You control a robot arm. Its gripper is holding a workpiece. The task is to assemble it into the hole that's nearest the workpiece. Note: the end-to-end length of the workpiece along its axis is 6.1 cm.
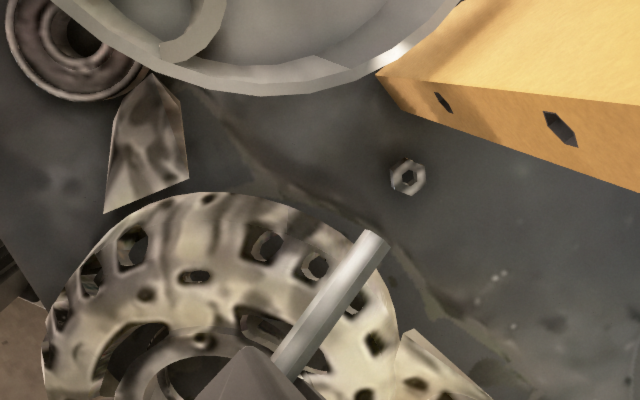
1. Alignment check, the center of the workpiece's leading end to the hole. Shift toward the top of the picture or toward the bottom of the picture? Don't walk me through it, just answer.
Down
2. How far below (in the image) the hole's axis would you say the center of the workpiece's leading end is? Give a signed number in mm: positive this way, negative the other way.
-5
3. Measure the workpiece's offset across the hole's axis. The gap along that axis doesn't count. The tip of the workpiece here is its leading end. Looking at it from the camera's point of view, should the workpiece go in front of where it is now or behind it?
front
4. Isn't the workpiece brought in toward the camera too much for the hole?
No
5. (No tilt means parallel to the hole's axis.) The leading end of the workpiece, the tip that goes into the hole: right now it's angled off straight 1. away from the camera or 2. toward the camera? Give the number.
1
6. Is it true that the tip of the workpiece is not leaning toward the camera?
Yes
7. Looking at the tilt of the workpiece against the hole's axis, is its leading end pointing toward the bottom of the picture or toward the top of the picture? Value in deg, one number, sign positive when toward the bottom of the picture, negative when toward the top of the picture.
-15
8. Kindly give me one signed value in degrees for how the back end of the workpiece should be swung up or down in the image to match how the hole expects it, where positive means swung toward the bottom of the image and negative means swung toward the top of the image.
-15°
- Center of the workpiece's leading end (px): [377, 238]
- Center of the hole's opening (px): [560, 129]
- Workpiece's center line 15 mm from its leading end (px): [325, 310]
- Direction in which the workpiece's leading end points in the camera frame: [0.60, -0.78, 0.16]
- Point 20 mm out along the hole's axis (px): [460, 208]
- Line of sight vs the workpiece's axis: 80 degrees
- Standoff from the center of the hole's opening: 34 mm
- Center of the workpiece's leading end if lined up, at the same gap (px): [394, 260]
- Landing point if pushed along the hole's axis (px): [537, 110]
